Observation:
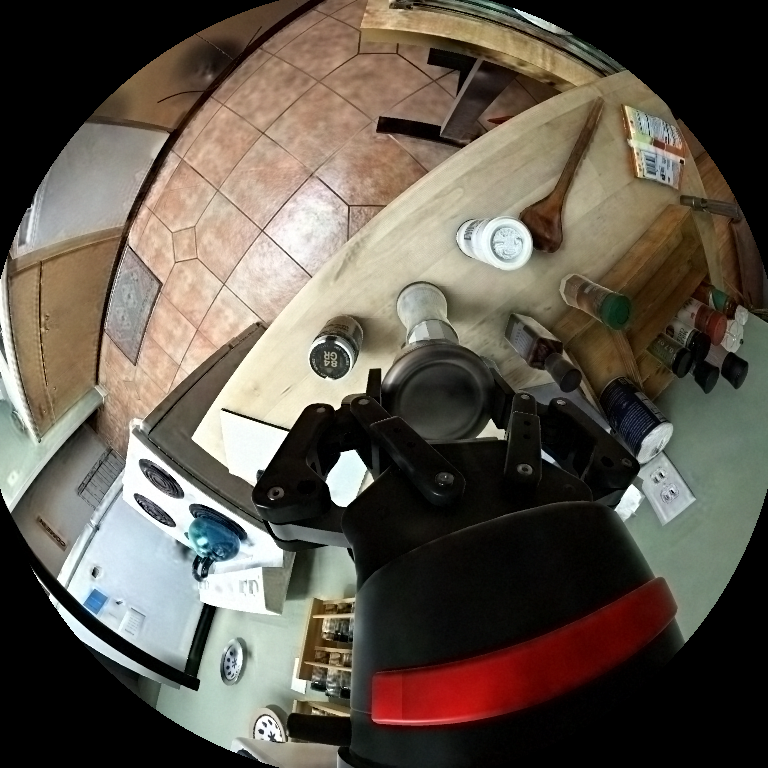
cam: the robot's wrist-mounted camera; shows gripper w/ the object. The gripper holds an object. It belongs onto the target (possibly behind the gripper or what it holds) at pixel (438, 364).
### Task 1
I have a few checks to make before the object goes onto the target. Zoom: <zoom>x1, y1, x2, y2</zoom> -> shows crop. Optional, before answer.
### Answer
<zoom>290, 300, 480, 490</zoom>
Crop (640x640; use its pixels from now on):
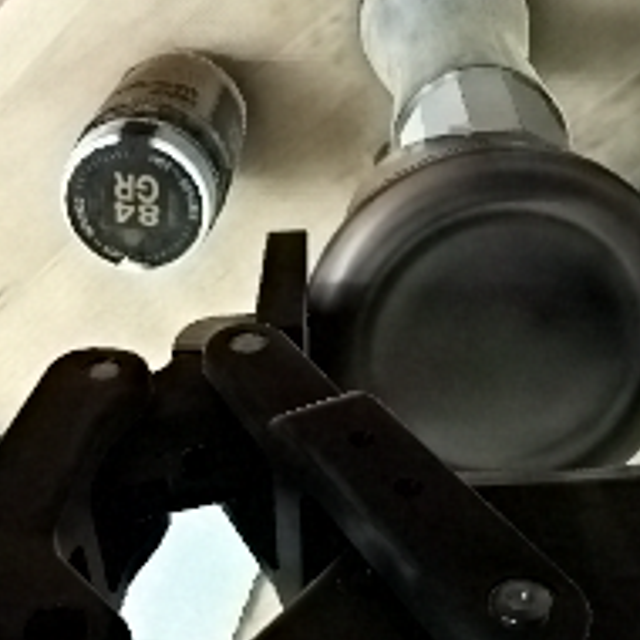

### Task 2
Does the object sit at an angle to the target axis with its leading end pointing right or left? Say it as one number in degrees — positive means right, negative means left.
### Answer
-6

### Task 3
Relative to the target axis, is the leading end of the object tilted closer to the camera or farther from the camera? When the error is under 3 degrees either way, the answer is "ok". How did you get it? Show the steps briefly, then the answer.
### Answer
Leading end at (452, 243)
50 mm back along its center line: (495, 328)
If it were straight, that would be at (474, 385)
The difference has a component of 47.4 px closer to the camera
At about 4.74 px/mm, that's 47.4 / 4.74 = 10.0 mm
Its tail end leans asin(10.0 / 50) = 12° that way, so its leading end points farther from the camera
Answer: farther

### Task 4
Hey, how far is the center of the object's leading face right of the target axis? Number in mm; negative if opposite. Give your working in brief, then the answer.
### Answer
Leading end at (452, 243), target at (499, 216)
Gap along the axis ≈ 8.2 mm
Pushed straight on, it lands at (449, 226)
Its miss has a component of 51.2 px left
Scale that way ≈ 4.44 px/mm
Offset = 51.2 / 4.44 = 11.5 mm
Answer: -11.5
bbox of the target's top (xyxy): [405, 129, 590, 297]
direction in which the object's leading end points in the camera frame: [-0.01, -0.32, 0.95]
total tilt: 13 degrees
